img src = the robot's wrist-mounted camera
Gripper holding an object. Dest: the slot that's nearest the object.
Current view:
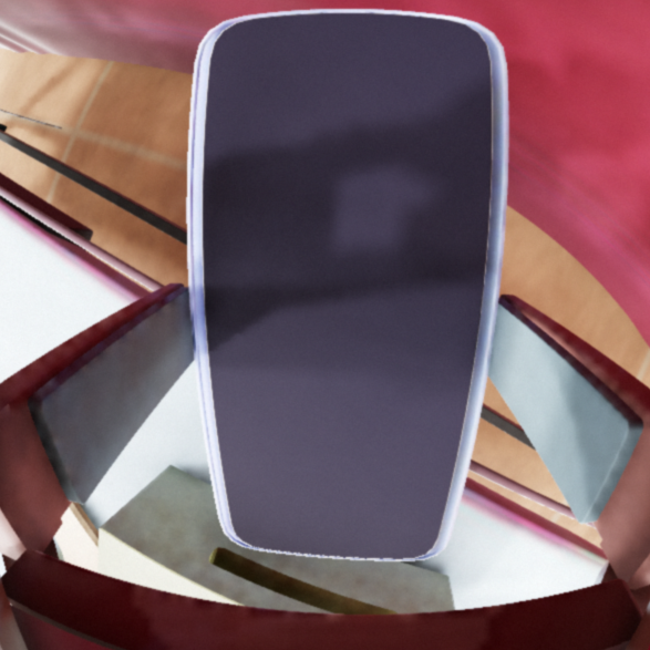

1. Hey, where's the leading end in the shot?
(333, 551)
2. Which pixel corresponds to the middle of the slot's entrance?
(307, 593)
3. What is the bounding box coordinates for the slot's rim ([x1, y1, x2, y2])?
[209, 547, 401, 630]
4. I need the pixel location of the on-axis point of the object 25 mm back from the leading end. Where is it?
(334, 499)
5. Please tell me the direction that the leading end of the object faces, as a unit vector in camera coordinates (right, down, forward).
[-0.03, 0.95, 0.31]
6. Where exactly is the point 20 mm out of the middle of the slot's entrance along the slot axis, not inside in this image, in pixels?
(326, 561)
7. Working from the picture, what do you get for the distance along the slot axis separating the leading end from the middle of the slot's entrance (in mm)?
25
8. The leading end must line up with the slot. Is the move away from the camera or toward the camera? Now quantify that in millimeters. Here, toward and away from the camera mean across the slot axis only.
0 mm
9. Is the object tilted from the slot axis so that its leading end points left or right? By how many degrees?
17 degrees right
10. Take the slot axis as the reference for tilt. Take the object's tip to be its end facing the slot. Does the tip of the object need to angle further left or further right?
Further left
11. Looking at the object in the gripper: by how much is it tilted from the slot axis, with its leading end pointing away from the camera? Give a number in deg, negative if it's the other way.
13
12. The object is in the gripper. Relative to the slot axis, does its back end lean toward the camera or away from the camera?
toward
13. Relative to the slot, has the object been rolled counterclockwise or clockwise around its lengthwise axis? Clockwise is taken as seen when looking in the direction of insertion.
counterclockwise
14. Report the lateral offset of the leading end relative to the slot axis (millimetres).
1
